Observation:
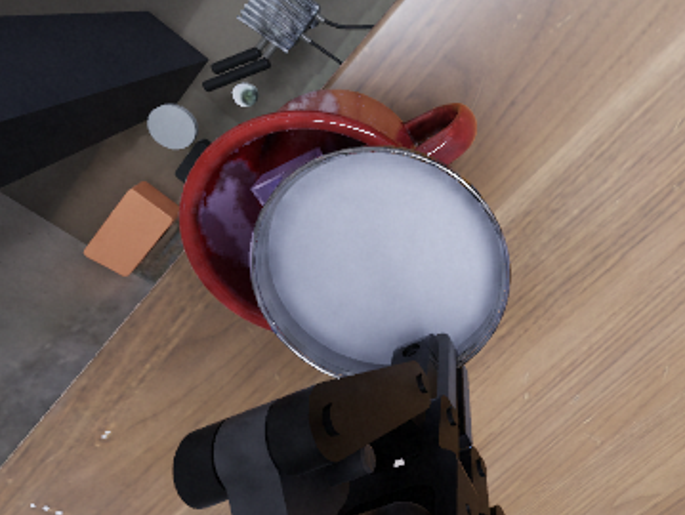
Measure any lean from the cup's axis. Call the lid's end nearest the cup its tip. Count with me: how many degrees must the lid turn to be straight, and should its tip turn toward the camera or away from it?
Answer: 4 degrees, toward the camera.
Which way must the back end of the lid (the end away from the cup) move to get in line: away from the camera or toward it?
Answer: Away from the camera
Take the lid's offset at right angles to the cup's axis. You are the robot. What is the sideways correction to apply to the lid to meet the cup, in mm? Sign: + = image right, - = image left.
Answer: -26.3 mm
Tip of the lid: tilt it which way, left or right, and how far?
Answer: 9° to the left
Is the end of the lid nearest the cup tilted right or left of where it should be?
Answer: right
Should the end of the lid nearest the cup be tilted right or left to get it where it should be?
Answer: left
